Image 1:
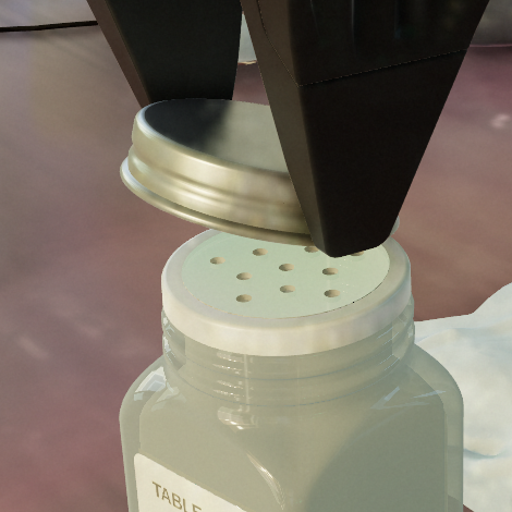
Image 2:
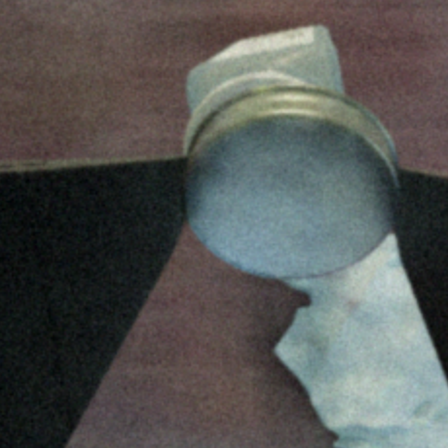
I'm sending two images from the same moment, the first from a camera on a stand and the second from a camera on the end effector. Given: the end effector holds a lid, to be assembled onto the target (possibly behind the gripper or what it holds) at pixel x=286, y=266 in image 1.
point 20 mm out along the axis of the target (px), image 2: (255, 195)
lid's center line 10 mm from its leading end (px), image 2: (290, 206)
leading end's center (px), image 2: (292, 175)
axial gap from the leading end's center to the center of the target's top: 9.2 mm
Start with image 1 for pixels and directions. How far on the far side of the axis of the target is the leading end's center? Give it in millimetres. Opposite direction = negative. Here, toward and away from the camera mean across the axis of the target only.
+5.6
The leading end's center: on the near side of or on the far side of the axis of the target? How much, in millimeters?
5.6 mm to the far side
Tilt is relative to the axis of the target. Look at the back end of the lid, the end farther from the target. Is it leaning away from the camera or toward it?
Away
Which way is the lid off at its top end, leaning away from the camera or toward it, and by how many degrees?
Away from the camera, 9°
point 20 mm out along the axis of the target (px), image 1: (280, 150)
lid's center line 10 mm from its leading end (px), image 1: (270, 139)
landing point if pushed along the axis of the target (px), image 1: (261, 251)
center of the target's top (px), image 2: (264, 161)
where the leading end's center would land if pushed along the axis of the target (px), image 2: (293, 161)
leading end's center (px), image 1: (258, 199)
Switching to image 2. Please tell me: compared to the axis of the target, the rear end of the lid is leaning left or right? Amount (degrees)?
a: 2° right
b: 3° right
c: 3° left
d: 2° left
b
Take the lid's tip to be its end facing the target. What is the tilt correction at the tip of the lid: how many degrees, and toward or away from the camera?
16° away from the camera
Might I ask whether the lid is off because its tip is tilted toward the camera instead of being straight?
Yes
